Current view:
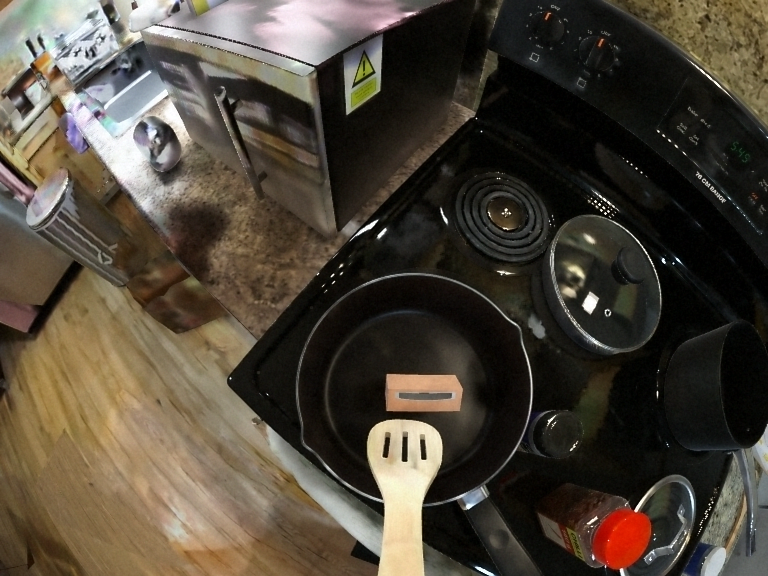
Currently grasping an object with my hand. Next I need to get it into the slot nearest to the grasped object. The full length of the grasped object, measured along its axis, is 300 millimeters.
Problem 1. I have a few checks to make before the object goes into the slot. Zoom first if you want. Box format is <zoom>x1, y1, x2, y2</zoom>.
<zoom>290, 320, 540, 570</zoom>
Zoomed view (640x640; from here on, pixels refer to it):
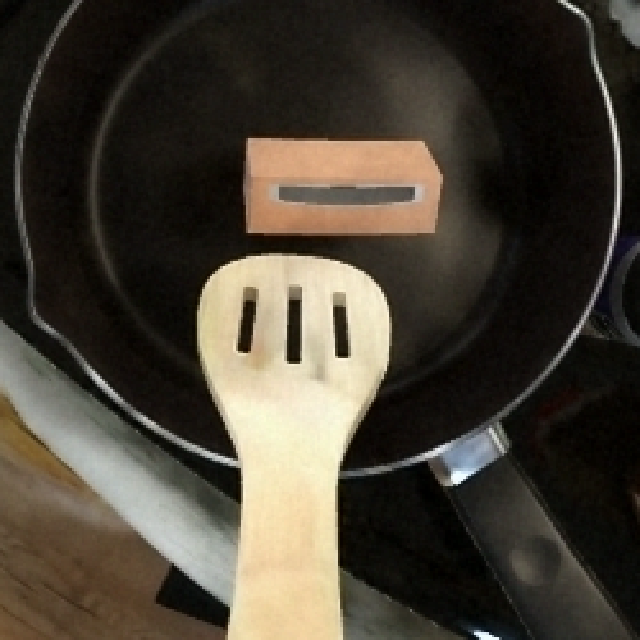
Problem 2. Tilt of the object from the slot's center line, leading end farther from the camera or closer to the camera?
Farther
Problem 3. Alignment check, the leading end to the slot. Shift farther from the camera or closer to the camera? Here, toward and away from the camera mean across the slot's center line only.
Closer
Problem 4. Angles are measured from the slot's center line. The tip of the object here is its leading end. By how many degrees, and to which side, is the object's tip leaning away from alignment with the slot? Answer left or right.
4 degrees, right
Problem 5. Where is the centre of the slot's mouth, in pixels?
(347, 196)
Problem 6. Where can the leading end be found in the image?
(296, 261)
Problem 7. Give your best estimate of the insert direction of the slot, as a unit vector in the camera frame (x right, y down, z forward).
[-0.03, -0.15, 0.99]
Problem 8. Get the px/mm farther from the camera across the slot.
2.5
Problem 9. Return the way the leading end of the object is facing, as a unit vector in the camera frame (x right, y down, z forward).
[0.07, -0.06, 1.00]
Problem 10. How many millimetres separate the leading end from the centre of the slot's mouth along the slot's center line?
3 mm
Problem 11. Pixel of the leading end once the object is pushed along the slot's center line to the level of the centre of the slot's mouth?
(295, 257)
